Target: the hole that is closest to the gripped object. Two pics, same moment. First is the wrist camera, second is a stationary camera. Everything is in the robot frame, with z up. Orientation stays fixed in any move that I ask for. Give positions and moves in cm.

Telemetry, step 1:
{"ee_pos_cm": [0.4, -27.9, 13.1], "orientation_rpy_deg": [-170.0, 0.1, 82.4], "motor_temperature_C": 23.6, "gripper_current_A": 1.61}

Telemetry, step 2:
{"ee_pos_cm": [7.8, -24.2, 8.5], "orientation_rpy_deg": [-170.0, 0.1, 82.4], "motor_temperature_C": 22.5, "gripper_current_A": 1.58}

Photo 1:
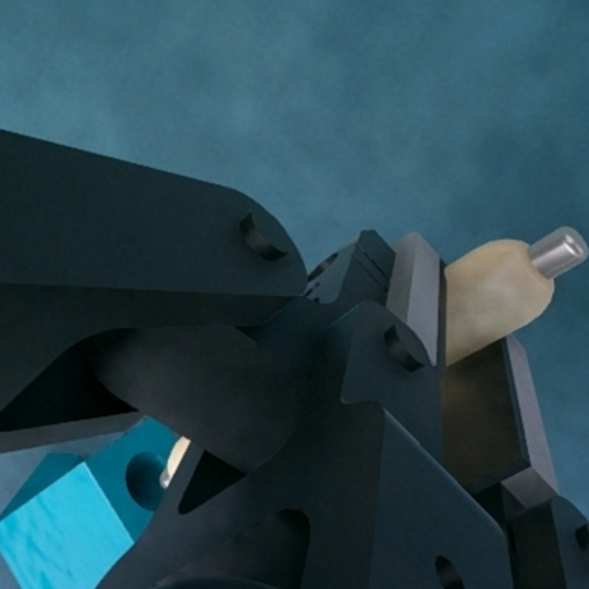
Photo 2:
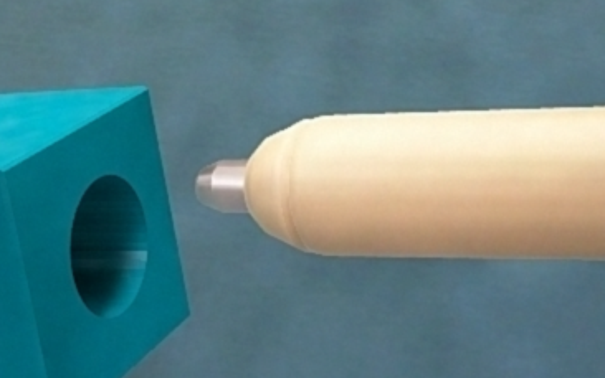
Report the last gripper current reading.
1.58 A
